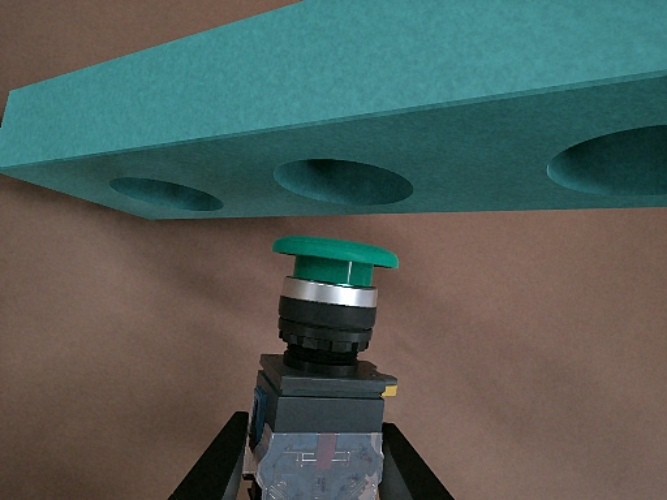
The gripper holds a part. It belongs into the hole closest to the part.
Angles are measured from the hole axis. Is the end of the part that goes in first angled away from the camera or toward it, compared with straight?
toward
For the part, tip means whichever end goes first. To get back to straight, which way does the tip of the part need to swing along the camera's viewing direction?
Away from the camera
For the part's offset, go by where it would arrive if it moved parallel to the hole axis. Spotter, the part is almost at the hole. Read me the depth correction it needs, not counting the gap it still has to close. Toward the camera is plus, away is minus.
+11 mm
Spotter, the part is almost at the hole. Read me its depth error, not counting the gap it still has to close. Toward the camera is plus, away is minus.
-11 mm
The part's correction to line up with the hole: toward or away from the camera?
Toward
